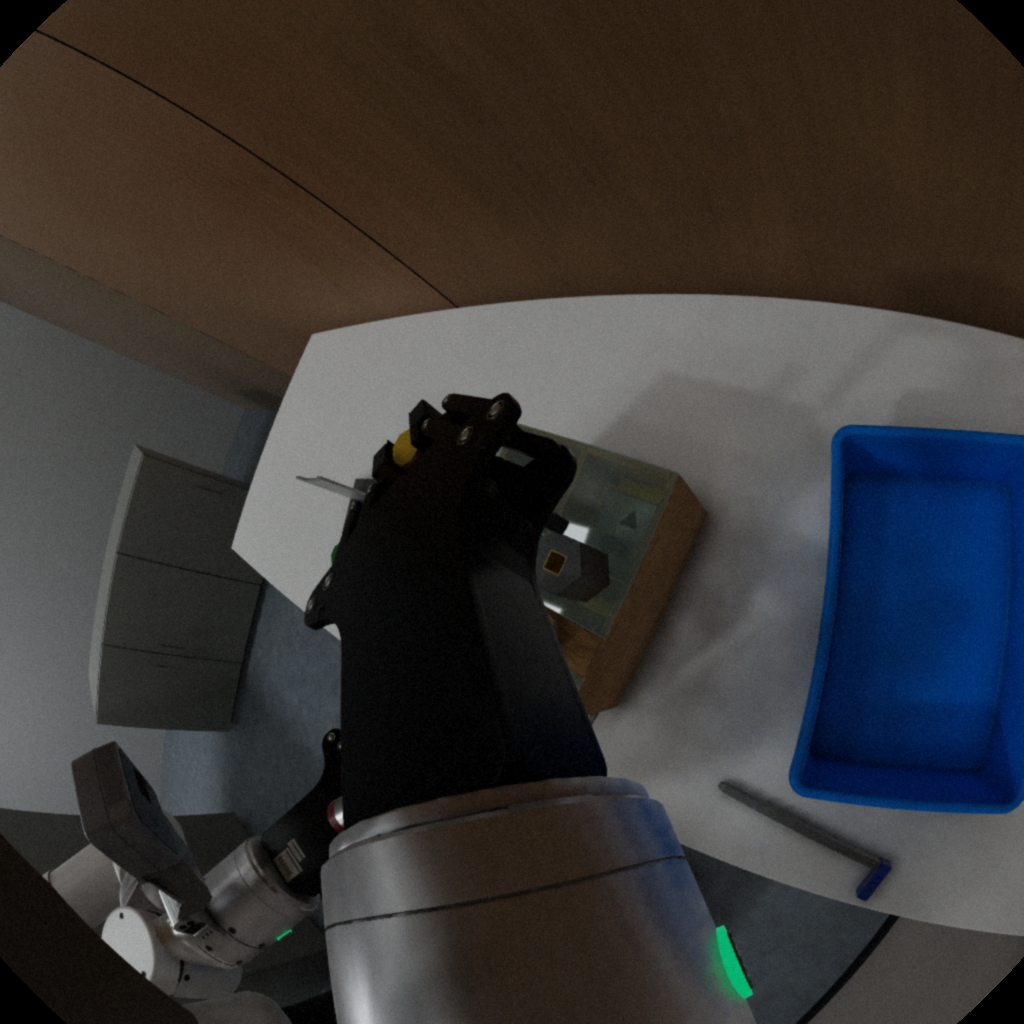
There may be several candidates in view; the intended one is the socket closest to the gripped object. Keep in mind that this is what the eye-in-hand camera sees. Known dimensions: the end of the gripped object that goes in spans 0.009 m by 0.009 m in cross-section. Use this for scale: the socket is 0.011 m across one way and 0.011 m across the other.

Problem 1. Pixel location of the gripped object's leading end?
[562, 526]

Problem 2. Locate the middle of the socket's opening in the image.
[554, 562]

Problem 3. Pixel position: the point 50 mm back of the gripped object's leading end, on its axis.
[512, 501]

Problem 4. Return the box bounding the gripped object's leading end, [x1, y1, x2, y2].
[553, 516, 570, 535]

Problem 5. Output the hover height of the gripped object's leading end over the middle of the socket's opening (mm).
8.6 mm

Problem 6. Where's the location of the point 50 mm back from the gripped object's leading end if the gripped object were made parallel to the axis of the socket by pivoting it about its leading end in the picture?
[512, 501]

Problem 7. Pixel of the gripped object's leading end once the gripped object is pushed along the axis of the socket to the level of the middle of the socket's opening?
[568, 529]

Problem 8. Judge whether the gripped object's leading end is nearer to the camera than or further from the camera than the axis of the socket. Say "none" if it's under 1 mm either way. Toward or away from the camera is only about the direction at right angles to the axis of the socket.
none

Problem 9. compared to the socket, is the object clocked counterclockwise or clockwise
clockwise

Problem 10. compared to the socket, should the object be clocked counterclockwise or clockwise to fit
counterclockwise
